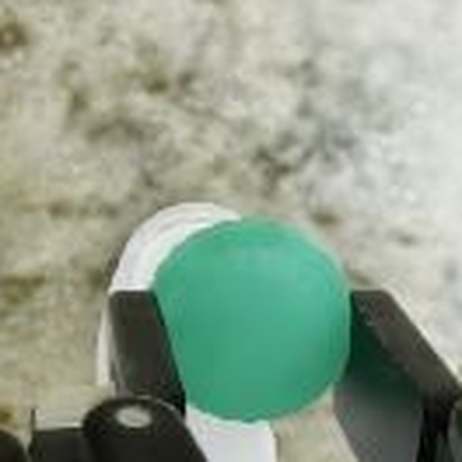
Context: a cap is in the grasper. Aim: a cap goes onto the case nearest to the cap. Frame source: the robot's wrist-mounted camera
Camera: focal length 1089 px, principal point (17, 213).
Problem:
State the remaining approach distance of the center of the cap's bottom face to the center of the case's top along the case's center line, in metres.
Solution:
Unclear when looking along the axis: roughly 0.0210 to 0.0430 m. A look from the side would help.
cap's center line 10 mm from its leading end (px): (253, 340)
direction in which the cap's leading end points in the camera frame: [0.07, -0.31, 0.95]
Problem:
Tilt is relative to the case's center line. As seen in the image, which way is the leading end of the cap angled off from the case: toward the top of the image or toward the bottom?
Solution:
top
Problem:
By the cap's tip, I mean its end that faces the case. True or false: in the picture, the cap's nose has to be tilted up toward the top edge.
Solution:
False
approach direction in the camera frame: [0.13, -0.11, 0.99]
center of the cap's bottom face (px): (245, 313)
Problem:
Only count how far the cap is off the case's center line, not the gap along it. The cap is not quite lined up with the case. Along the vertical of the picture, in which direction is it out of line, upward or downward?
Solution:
Upward
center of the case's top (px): (197, 288)
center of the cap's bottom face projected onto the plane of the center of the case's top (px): (233, 281)
